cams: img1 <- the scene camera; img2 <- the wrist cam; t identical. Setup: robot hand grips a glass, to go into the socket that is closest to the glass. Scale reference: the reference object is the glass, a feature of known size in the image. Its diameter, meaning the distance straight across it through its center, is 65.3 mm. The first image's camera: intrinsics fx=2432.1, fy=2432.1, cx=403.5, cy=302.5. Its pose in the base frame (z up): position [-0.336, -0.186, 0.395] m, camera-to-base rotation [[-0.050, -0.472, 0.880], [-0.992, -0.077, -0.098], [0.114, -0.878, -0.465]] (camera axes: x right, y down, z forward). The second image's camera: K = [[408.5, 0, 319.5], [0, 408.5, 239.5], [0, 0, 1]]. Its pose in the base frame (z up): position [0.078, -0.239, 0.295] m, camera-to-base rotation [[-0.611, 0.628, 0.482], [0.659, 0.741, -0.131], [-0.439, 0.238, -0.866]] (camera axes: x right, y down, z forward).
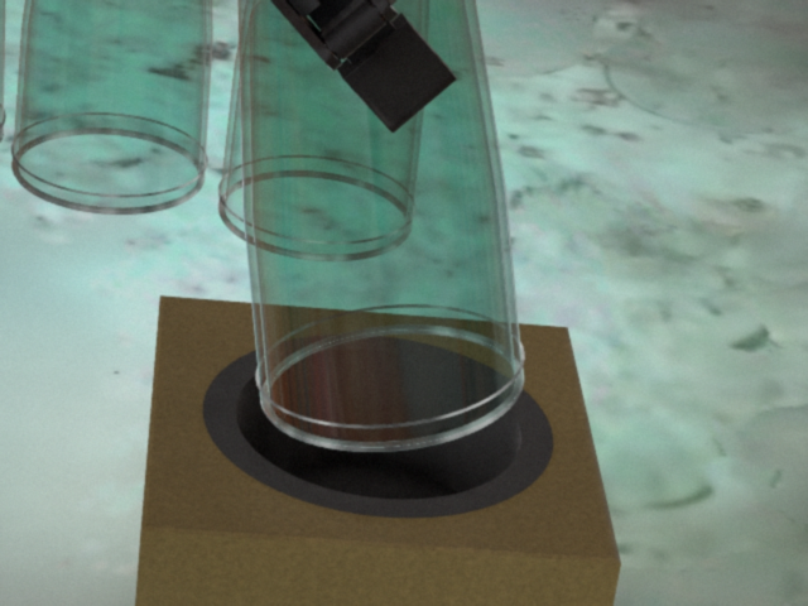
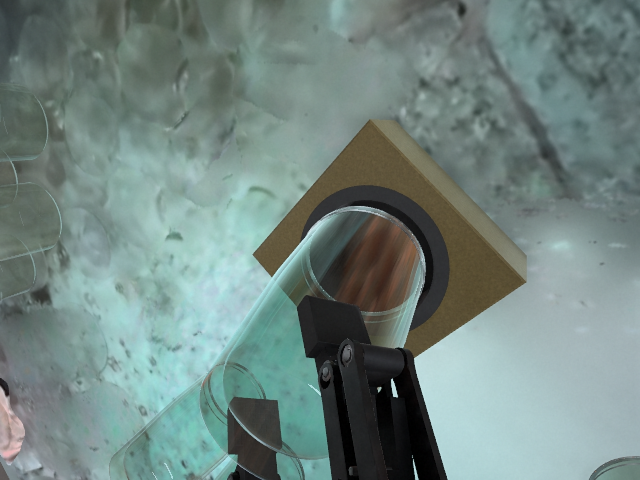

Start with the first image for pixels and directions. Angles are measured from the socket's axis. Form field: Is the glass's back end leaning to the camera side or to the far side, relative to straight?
The back end leans 2° to the far side.
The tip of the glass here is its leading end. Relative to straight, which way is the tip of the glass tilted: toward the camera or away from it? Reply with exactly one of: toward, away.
toward
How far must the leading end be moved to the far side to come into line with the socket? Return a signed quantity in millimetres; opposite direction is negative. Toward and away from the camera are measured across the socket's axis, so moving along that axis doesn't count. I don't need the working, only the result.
3.3
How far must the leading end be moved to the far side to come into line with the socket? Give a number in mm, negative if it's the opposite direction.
3.3
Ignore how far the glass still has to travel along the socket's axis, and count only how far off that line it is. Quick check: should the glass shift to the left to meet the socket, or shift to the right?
It should shift to the left.
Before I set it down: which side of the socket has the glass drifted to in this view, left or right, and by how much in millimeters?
Right, 2.3 millimeters
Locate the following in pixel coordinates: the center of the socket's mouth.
(378, 420)
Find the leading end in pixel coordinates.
(392, 389)
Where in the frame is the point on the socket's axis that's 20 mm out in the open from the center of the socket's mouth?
(387, 350)
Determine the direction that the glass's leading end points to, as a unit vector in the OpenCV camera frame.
[0.08, 0.90, 0.42]
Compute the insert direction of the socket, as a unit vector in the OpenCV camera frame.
[-0.11, 0.88, 0.46]
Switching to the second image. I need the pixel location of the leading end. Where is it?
(363, 263)
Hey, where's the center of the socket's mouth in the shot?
(368, 263)
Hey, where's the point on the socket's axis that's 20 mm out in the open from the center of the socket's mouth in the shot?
(355, 274)
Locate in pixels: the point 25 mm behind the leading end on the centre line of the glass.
(349, 287)
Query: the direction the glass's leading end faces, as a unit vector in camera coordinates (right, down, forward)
[0.34, -0.41, 0.85]
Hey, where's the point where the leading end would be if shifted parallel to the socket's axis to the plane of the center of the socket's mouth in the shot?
(370, 257)
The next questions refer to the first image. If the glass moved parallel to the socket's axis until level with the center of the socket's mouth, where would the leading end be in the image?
(387, 428)
